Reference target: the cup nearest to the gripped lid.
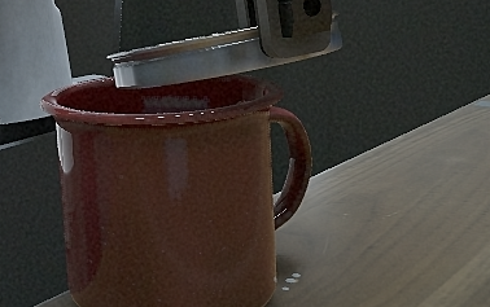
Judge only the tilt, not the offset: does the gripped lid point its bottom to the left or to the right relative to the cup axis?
Right

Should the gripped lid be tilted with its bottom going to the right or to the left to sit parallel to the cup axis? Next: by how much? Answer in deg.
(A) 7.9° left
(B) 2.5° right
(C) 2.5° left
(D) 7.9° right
A

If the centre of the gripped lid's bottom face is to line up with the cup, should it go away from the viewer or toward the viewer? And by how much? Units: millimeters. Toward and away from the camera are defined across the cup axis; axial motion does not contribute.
Can't tell exactly from this view: probably between 2 mm toward and 10 mm away. A closer look or another angle would help.

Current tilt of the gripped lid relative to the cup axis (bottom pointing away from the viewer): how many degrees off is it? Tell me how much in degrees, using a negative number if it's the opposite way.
-5.8
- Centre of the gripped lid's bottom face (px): (226, 68)
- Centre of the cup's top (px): (159, 89)
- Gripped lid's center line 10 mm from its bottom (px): (221, 42)
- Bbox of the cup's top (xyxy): [40, 71, 282, 115]
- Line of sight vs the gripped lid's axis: 86.9°
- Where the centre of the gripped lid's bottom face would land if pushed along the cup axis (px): (227, 88)
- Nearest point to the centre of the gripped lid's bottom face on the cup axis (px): (158, 69)
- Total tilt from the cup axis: 9.8°
